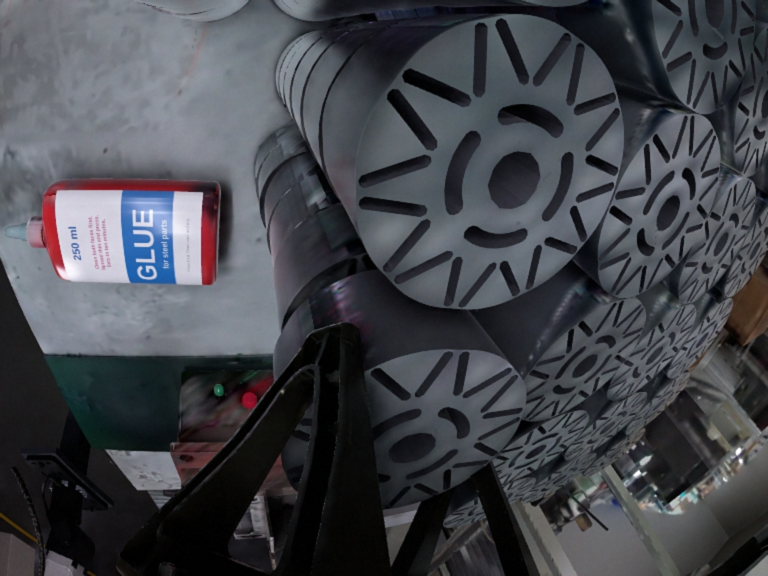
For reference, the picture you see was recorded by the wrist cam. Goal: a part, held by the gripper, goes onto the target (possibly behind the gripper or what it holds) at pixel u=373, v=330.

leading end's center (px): (376, 360)
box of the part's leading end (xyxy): [273, 268, 469, 427]
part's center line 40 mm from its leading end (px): (412, 447)
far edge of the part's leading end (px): (401, 417)
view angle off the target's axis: 46 degrees
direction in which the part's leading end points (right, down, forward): [-0.27, -0.49, 0.83]
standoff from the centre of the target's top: 17.7 mm
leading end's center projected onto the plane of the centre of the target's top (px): (364, 328)

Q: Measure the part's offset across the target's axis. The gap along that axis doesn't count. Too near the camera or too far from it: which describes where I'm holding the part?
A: Too near the camera.

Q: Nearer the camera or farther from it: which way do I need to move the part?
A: Farther from it.

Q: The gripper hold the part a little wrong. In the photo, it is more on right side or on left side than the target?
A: Left side

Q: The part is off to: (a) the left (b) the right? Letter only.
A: a

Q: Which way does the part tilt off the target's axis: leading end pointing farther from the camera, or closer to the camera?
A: farther
